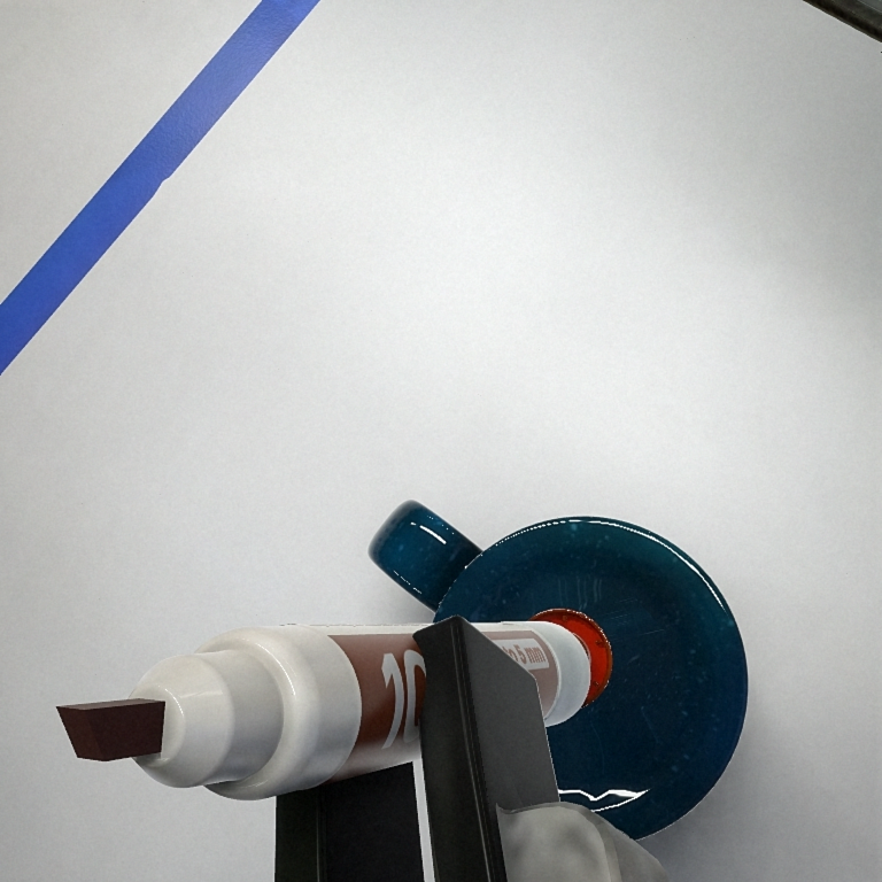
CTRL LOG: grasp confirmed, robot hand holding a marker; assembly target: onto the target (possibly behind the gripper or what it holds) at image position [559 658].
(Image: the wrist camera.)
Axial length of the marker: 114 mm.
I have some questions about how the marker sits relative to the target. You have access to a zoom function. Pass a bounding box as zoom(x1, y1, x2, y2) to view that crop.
zoom(470, 600, 630, 760)
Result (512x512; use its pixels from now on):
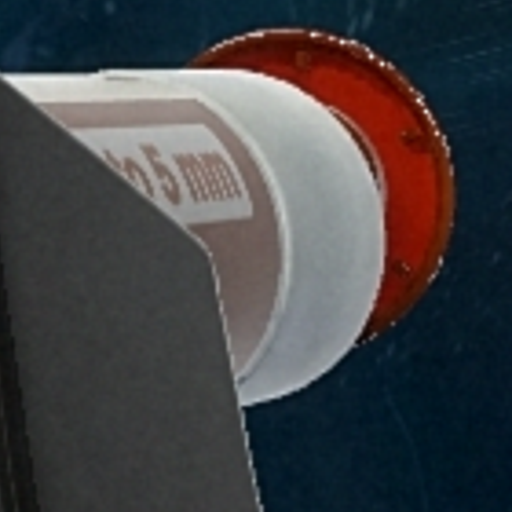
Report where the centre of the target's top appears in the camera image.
(286, 189)
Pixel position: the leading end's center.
(231, 234)
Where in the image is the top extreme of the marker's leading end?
(224, 69)
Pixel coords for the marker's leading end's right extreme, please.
(387, 236)
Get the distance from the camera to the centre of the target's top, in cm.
19.5 cm
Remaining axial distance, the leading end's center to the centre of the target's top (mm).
Can't tell exactly when looking along the axis: probably 0 to 15 mm. A side view would help.
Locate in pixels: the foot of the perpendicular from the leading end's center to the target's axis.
(282, 187)
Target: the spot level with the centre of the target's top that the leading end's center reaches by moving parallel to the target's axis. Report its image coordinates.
(235, 235)
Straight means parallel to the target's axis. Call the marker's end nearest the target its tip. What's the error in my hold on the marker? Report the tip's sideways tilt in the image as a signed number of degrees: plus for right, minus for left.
15.9°
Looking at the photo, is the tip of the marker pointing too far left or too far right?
It's pointing too far right.
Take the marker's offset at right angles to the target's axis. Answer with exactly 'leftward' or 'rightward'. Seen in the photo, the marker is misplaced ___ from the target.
leftward
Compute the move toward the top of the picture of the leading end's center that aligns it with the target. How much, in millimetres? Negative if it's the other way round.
2.5
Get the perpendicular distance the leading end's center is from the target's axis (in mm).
3.9
